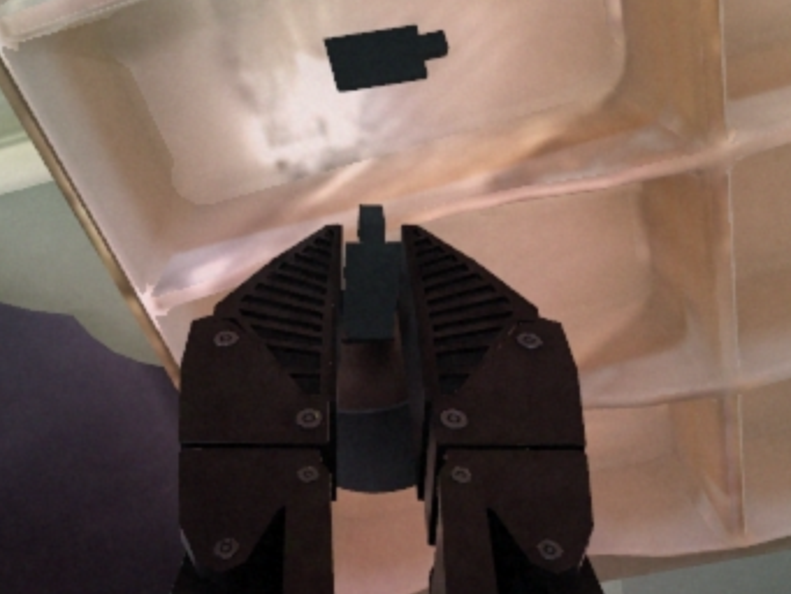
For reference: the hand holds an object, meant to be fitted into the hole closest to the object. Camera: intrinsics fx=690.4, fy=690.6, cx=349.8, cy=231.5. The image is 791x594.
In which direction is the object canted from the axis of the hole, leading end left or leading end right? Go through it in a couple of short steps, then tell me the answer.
Leading end at (368, 339)
30 mm back along its center line: (372, 246)
If it were straight, that would be at (352, 247)
The difference has a component of 20.0 px right
At about 3.97 px/mm, that's 20.0 / 3.97 = 5.0 mm
Its rear end leans asin(5.0 / 30) = 10° that way, so its leading end points left
Final answer: Left
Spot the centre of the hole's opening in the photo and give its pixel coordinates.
(368, 340)
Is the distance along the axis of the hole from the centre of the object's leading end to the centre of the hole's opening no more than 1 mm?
Yes
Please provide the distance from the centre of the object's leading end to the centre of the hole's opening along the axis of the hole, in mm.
0.3
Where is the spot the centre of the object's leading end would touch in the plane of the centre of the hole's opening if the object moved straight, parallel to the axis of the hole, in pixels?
(368, 340)
